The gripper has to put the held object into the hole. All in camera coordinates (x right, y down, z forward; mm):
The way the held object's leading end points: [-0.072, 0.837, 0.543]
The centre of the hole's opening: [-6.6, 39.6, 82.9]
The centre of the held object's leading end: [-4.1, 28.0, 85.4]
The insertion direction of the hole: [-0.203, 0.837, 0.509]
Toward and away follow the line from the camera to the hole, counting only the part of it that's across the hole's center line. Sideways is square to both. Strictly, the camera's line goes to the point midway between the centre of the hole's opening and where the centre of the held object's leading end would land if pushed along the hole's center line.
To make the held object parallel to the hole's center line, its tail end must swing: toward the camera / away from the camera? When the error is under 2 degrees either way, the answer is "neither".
away

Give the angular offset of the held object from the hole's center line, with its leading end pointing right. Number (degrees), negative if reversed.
7.2

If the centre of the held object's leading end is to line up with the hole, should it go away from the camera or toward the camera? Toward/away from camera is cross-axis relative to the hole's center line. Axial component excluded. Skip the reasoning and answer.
toward
